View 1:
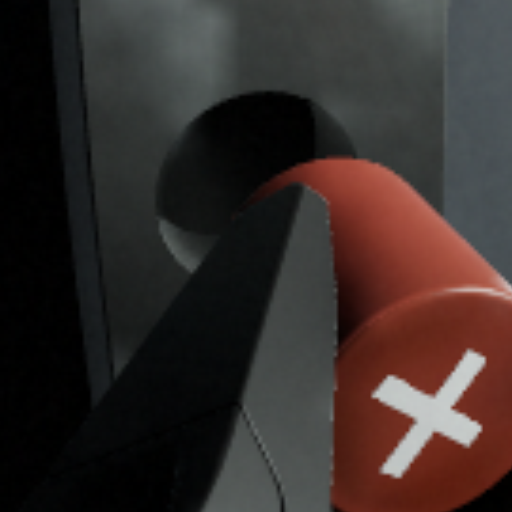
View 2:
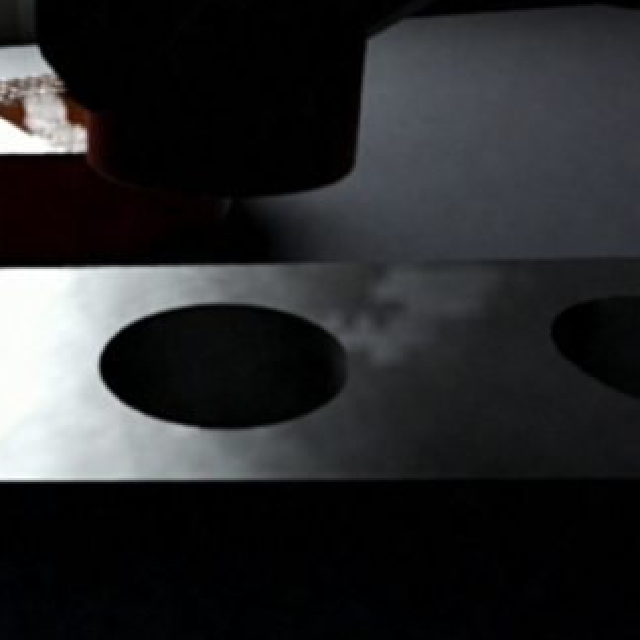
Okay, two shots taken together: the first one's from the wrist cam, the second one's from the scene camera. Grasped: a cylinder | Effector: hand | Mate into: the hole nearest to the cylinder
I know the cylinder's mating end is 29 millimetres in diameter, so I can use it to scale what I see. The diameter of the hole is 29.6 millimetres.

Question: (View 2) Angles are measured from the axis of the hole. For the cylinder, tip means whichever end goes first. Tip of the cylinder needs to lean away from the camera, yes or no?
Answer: Yes
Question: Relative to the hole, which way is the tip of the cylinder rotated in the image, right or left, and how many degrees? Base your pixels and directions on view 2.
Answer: Left, 3 degrees
